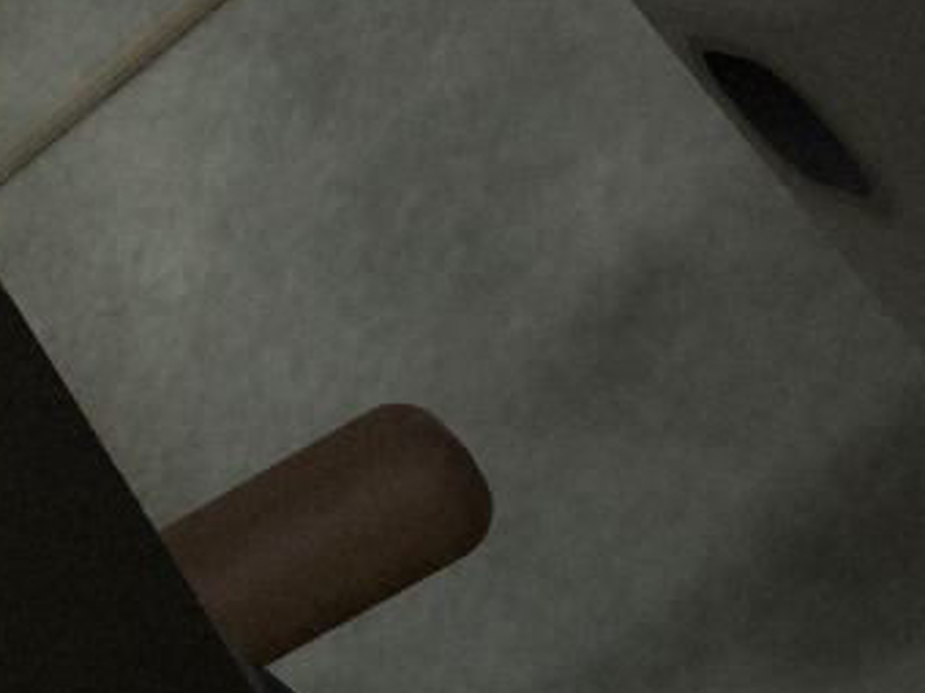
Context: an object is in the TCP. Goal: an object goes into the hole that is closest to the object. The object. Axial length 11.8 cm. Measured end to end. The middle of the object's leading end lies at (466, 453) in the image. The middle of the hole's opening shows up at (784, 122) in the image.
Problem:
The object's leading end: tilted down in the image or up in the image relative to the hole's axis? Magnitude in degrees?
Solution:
10° down
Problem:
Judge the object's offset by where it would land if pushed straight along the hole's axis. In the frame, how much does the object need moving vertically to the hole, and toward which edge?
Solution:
4 mm, toward the top edge
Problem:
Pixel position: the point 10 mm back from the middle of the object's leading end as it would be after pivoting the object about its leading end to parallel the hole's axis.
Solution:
(353, 543)
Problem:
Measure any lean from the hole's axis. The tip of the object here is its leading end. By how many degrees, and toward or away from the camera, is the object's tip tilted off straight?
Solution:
5 degrees, away from the camera.
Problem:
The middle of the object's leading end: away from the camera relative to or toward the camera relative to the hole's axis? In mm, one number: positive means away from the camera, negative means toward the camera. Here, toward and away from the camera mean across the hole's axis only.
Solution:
2
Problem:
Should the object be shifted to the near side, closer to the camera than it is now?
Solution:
Yes
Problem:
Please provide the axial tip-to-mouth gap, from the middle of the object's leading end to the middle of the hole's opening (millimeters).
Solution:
29
